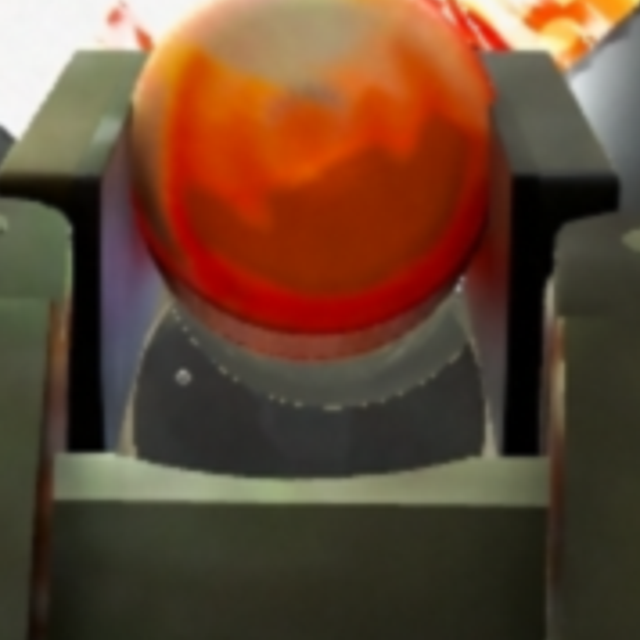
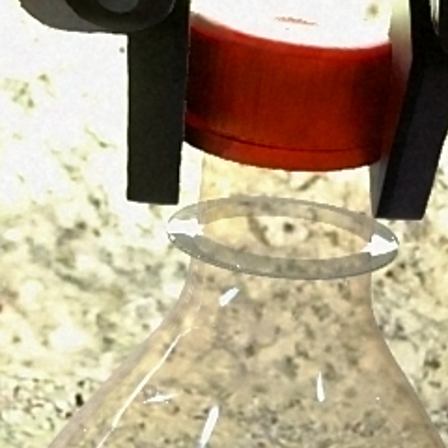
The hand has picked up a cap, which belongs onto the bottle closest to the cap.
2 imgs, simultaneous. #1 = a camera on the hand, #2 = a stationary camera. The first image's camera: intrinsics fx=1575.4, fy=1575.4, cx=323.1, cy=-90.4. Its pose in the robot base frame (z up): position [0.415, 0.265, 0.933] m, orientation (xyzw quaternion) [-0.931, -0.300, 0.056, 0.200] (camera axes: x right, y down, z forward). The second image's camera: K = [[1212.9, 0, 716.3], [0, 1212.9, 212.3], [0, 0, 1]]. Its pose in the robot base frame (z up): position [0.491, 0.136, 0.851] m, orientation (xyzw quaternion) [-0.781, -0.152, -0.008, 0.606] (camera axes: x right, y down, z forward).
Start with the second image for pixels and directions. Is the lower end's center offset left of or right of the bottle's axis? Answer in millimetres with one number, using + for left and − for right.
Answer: 2
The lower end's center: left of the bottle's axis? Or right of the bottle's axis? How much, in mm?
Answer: Left, 2 mm
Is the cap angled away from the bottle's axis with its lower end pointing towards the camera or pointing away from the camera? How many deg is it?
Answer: Away, 3°
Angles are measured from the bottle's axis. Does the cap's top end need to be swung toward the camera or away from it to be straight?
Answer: The top end needs to be swung away from the camera.
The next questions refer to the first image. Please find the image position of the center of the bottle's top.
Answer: (331, 221)
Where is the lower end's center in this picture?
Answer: (311, 182)
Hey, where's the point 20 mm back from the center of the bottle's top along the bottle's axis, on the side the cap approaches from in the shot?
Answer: (336, 166)
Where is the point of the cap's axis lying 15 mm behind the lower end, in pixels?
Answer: (314, 143)
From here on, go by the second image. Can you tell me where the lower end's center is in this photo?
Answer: (282, 136)
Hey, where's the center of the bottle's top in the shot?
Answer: (287, 228)
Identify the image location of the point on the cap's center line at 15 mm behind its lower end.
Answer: (294, 37)
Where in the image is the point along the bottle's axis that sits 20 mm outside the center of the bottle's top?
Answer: (301, 99)
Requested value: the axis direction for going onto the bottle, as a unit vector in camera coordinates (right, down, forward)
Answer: [-0.20, 0.94, 0.27]
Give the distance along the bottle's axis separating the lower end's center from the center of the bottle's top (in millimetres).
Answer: 14 mm
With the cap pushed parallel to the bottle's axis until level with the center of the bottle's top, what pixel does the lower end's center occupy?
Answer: (273, 227)
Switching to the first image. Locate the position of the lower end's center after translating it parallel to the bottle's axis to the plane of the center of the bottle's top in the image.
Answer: (310, 219)
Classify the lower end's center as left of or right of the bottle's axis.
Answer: Left
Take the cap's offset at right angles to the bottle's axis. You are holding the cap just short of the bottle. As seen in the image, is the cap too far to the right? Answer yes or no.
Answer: No
